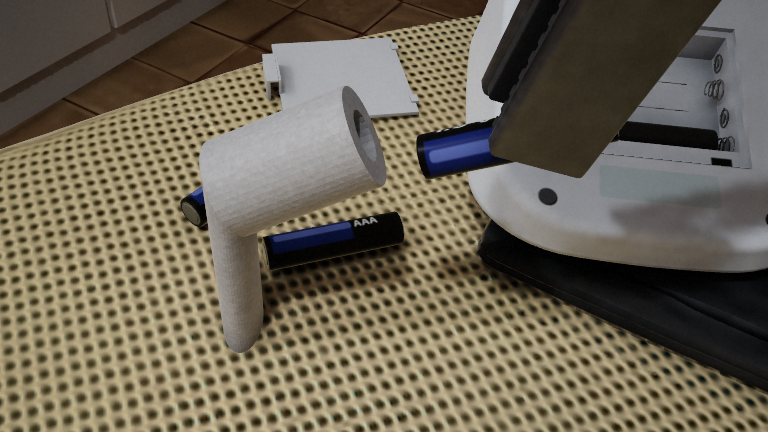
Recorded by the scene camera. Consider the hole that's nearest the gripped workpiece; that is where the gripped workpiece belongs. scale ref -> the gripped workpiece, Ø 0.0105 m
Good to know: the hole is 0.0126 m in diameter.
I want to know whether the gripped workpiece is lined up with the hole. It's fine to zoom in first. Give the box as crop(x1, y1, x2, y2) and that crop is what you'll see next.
crop(280, 100, 510, 330)
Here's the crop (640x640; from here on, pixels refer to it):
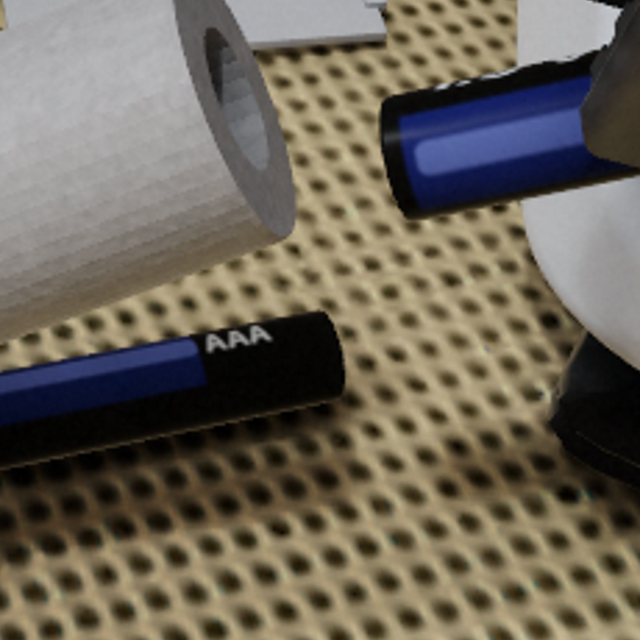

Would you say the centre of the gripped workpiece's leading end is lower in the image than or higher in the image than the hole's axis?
Lower

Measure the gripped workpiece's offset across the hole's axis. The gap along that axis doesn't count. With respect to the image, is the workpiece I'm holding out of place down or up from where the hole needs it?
down

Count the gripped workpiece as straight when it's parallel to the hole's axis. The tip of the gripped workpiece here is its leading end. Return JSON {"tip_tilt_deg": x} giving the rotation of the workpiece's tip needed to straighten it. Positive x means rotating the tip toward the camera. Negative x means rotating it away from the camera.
{"tip_tilt_deg": 3}

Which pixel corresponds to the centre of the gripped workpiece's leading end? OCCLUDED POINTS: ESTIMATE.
(393, 161)

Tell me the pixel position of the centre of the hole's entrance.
(237, 98)

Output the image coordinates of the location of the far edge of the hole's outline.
(254, 94)

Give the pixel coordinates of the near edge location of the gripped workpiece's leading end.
(379, 167)

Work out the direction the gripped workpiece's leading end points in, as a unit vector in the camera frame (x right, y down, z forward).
[-0.94, 0.18, 0.28]

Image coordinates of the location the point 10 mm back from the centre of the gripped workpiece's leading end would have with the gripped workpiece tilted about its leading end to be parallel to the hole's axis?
(507, 118)

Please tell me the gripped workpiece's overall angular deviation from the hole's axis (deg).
9°
